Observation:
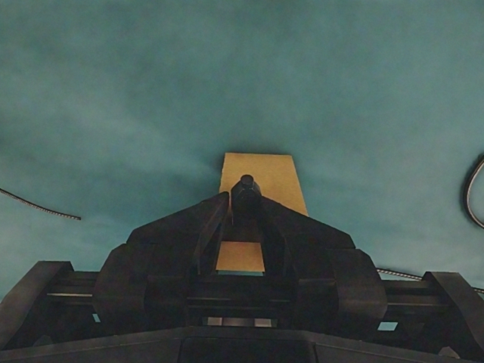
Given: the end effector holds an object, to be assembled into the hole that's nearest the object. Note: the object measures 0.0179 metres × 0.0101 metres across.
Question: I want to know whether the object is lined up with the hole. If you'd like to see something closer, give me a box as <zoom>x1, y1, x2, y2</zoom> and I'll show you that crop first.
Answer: <zoom>190, 140, 290, 240</zoom>
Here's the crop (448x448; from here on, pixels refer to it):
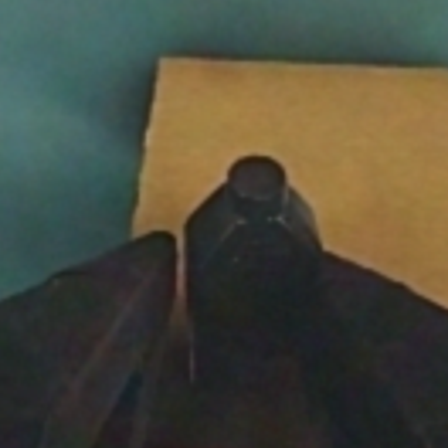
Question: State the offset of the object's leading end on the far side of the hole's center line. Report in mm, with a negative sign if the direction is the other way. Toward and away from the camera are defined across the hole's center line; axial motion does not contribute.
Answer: +0.2
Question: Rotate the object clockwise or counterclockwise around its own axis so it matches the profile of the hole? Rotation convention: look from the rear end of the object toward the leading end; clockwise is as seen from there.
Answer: Clockwise
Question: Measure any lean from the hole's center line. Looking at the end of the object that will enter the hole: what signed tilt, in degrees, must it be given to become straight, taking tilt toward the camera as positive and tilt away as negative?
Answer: 13°
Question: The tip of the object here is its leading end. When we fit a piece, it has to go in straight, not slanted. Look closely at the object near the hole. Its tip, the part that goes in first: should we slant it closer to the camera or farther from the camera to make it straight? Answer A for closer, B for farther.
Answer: A
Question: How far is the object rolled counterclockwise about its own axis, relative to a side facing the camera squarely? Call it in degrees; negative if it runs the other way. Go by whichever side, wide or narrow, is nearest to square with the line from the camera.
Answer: +12
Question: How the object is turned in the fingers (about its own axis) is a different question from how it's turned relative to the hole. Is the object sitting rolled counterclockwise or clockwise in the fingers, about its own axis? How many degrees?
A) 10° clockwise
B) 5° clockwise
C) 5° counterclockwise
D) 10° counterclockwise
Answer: D
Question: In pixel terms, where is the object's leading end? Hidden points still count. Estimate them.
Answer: x=248, y=335
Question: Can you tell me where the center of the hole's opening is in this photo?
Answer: x=268, y=355
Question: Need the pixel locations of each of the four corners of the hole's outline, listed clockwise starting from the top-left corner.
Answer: x=193, y=317, x=343, y=323, x=349, y=396, x=187, y=389
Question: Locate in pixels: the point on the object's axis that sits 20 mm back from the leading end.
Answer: x=253, y=251
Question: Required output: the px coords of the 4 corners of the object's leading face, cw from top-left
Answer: x=185, y=314, x=299, y=301, x=312, y=356, x=193, y=370
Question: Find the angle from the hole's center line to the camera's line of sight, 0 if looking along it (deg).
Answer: 47
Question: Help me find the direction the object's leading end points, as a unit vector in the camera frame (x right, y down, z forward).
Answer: [-0.02, 0.66, 0.75]
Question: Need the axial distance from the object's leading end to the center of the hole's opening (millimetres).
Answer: 3.6
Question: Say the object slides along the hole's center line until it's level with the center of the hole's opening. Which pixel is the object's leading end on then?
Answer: x=247, y=353
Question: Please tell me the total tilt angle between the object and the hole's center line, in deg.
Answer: 13
